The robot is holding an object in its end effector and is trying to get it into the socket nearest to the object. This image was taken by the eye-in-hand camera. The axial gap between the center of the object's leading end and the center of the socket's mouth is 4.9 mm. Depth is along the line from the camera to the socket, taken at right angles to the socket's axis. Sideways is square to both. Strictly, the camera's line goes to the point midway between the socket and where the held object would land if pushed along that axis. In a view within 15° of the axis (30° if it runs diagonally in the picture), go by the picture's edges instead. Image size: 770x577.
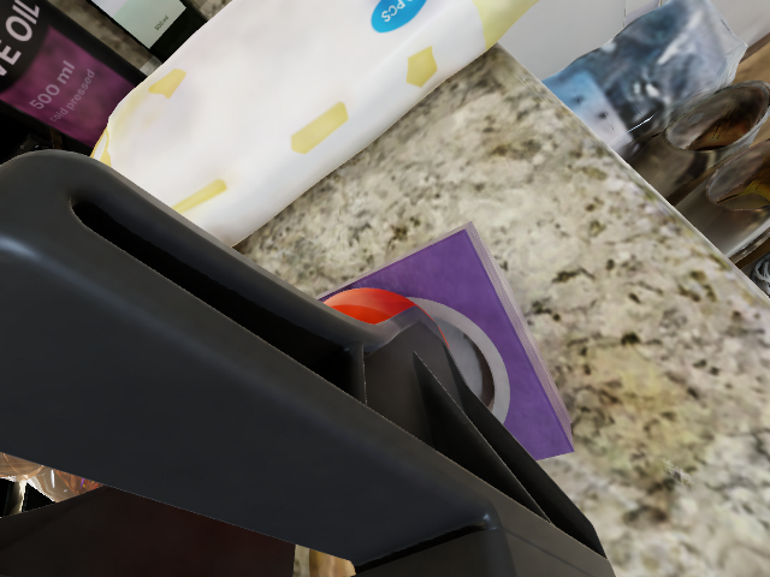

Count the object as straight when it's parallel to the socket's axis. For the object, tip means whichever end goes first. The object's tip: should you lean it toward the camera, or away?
toward
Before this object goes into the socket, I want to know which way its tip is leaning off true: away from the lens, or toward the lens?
Away from the lens
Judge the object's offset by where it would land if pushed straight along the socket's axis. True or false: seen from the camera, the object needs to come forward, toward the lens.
False
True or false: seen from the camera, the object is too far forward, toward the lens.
True
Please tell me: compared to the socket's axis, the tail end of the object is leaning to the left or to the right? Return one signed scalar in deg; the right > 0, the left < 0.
0
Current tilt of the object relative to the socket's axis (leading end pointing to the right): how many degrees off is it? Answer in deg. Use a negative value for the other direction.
0
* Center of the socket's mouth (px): (412, 385)
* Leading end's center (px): (372, 365)
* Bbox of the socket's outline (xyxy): [339, 311, 494, 454]
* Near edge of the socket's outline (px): (452, 323)
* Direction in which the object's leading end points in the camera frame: [0.26, -0.23, 0.94]
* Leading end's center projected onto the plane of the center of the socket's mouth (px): (377, 359)
